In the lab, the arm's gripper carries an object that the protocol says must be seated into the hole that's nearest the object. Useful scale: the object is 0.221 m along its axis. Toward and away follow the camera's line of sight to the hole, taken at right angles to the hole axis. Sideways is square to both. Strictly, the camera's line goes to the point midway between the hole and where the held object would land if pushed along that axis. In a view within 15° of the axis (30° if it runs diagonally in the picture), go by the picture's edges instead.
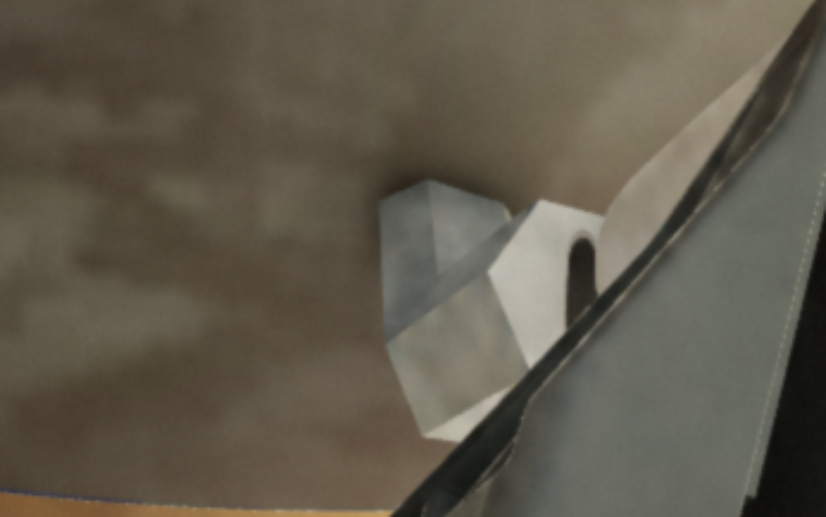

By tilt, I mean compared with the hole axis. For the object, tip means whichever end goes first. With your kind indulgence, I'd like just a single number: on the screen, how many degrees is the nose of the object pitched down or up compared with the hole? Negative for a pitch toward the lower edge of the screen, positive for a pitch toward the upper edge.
-8°
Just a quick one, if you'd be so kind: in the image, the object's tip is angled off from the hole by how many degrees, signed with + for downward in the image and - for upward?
+8°
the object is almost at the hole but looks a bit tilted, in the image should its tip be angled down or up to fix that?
its tip should be angled up.
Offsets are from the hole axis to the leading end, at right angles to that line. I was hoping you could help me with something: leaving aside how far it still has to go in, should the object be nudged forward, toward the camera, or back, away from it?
back
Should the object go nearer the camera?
No
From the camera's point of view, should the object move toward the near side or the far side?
Toward the far side.
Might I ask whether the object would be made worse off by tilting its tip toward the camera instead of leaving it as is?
No
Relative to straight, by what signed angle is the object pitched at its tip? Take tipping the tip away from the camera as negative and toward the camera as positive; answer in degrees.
-2°
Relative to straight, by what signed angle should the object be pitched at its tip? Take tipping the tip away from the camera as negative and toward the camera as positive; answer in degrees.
+2°
